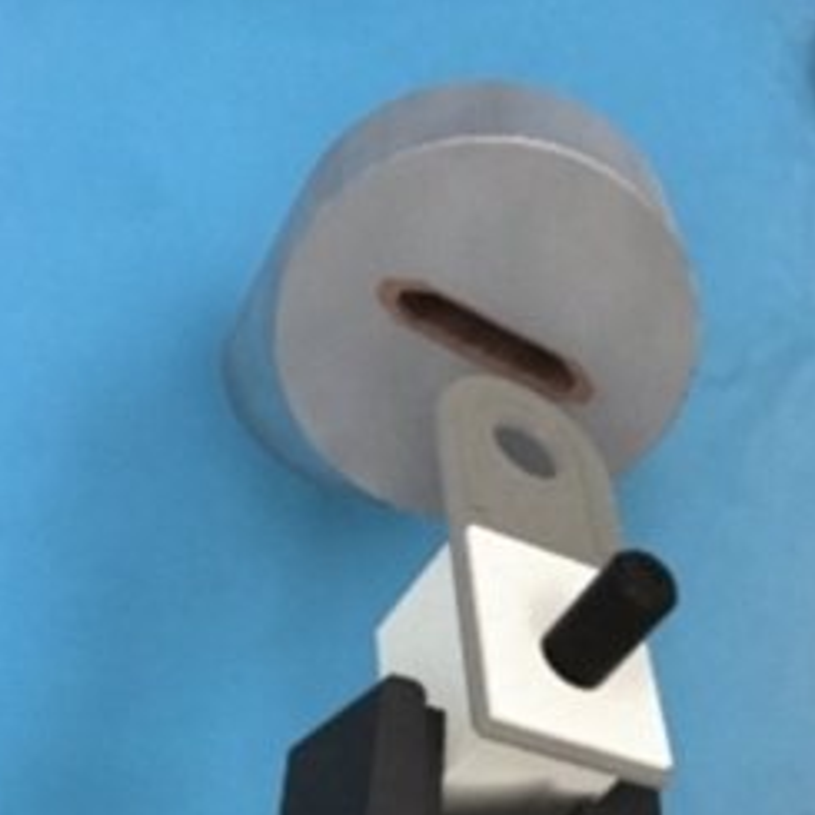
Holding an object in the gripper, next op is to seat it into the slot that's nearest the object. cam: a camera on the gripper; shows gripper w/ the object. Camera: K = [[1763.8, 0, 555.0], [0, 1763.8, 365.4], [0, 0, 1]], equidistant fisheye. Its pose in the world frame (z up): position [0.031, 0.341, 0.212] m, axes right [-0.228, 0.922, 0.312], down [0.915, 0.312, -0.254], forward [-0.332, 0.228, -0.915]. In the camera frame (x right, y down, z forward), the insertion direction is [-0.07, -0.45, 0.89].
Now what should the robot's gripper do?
Swing the object's back end 2° left and 14° to the near side, pivoting on its leading end. Shift the object 2 mm left. Then push it straight in.
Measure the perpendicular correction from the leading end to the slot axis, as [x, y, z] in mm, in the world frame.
[0.7, -1.7, -0.7]
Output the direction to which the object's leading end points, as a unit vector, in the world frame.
[-0.81, -0.14, -0.57]
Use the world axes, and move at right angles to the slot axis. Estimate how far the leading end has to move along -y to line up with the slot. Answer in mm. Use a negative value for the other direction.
2
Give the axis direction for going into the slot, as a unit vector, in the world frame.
[-0.69, 0.00, -0.73]
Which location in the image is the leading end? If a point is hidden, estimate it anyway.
[513, 387]
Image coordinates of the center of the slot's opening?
[487, 342]
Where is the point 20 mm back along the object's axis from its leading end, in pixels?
[541, 552]
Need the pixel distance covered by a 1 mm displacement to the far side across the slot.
9.8
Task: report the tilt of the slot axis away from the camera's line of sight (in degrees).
26
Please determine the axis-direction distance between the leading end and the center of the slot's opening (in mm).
10
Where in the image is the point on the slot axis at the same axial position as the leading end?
[490, 390]
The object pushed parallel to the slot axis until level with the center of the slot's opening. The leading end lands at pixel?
[508, 339]
